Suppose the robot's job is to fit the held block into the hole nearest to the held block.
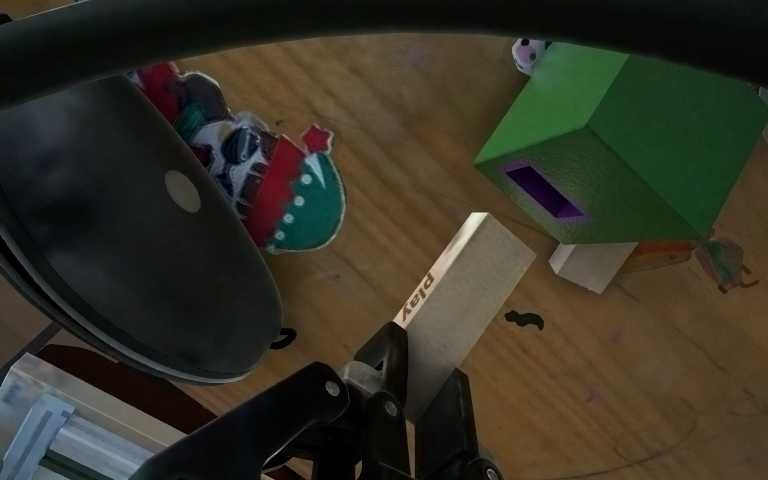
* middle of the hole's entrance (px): [543, 193]
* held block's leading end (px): [504, 233]
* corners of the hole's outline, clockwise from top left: [504, 172], [529, 165], [584, 215], [556, 218]
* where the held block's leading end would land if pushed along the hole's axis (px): [524, 201]
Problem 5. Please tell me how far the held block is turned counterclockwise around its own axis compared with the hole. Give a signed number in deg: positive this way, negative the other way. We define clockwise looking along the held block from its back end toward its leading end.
0
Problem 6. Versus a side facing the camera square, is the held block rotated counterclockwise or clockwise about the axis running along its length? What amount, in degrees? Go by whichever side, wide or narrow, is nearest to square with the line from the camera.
clockwise, 25 degrees
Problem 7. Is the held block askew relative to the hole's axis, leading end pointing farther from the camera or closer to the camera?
closer
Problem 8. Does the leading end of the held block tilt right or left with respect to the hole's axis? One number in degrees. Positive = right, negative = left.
3
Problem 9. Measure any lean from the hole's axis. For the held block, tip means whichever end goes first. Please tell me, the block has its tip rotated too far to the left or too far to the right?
Too far to the right.
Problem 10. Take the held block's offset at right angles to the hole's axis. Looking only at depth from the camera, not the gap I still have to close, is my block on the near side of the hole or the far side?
It's on the far side.
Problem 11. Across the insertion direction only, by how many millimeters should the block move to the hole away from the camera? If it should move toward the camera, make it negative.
-13.9 mm
